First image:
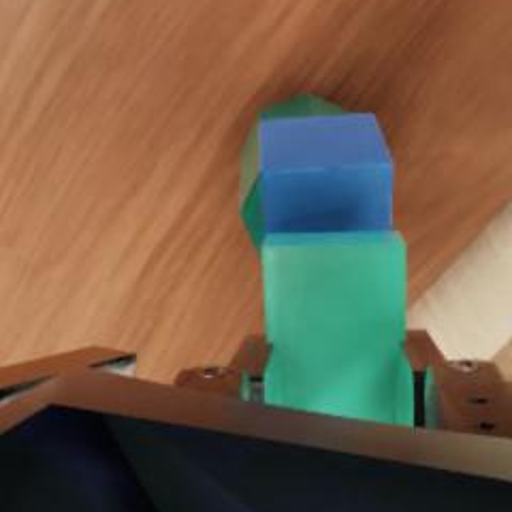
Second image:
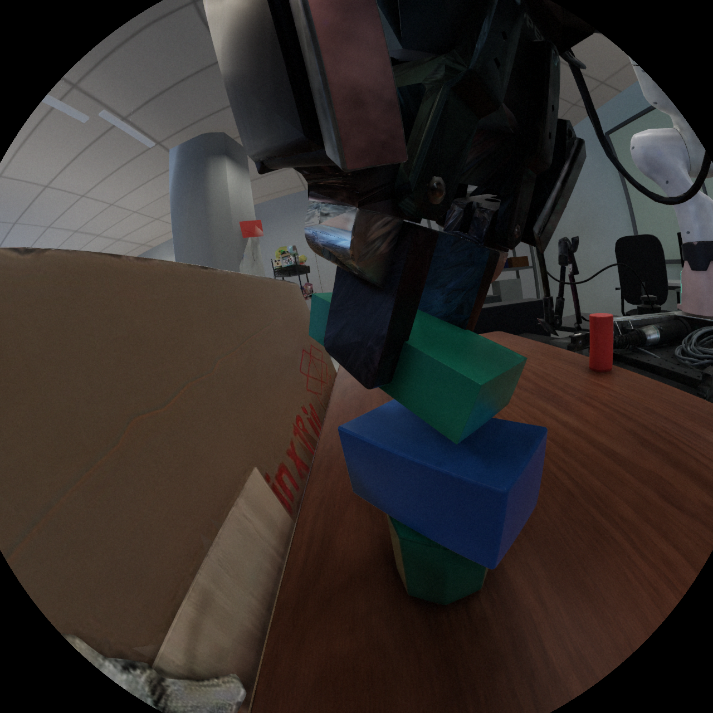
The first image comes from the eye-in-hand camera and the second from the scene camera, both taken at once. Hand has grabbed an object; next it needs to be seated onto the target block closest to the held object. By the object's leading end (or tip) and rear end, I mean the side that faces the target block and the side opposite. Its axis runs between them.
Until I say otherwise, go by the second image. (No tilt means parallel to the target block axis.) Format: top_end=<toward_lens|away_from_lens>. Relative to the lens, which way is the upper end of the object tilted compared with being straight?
top_end=toward_lens
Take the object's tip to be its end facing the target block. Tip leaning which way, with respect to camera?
Away from the camera.
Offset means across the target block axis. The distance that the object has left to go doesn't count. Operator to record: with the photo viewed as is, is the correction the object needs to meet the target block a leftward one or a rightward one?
Rightward
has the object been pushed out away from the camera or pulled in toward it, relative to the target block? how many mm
pushed out away from the camera, 7.5 mm
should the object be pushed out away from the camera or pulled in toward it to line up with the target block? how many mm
pulled in toward the camera, 7.5 mm
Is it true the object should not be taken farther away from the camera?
Yes
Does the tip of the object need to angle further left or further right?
Further right
